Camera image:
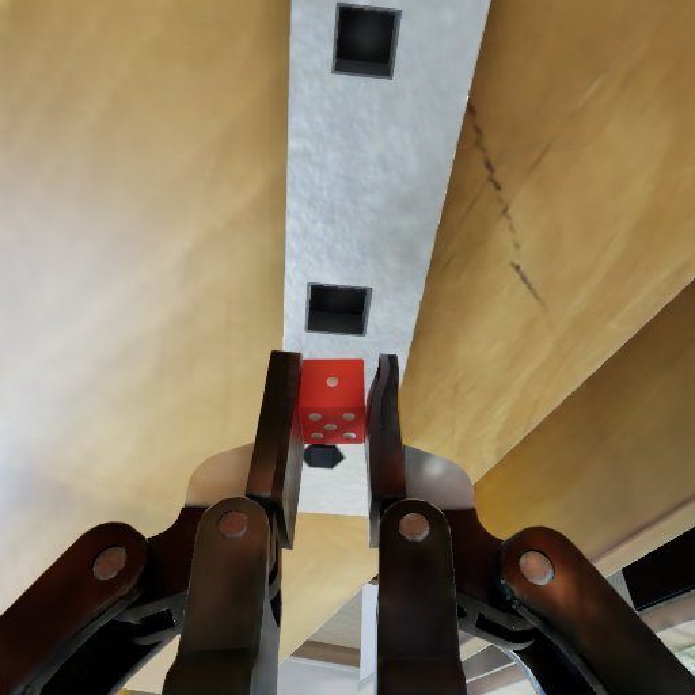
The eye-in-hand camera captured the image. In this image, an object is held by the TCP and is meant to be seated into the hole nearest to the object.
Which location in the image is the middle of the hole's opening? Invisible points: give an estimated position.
(337, 310)
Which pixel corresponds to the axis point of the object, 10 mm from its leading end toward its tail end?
(333, 411)
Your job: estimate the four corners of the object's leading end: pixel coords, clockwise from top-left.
(302, 358), (364, 357), (363, 396), (306, 396)
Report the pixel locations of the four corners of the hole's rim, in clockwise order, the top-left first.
(310, 284), (369, 289), (362, 334), (307, 330)
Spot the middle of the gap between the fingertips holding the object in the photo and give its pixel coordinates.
(334, 380)
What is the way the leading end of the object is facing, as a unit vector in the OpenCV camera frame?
[0.01, -0.72, 0.69]
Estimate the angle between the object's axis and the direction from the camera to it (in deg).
50°
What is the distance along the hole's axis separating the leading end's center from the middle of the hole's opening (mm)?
21.9 mm
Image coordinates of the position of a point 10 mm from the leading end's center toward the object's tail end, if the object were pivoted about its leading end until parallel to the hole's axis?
(332, 409)
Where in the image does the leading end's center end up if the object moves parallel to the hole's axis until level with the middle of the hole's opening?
(337, 319)
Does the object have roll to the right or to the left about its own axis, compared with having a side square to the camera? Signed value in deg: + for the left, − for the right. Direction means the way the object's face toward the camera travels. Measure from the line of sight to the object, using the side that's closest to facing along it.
+3
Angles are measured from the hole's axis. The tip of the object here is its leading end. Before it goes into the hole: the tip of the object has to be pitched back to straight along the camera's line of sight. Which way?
Away from the lens
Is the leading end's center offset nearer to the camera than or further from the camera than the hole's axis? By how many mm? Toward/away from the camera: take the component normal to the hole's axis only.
Further, 3.1 mm
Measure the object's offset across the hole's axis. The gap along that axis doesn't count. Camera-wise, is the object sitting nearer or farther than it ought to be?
farther
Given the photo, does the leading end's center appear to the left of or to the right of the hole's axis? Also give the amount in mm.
0.0 mm
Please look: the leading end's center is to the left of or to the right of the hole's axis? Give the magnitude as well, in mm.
0.0 mm
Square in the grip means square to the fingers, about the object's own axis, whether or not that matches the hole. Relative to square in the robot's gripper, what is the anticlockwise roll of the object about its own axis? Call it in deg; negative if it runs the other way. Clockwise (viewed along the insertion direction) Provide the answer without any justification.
0
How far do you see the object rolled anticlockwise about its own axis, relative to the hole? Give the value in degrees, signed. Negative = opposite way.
+6
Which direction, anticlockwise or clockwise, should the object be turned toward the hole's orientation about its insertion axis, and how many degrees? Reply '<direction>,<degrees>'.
clockwise,6
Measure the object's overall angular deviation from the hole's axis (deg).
4°
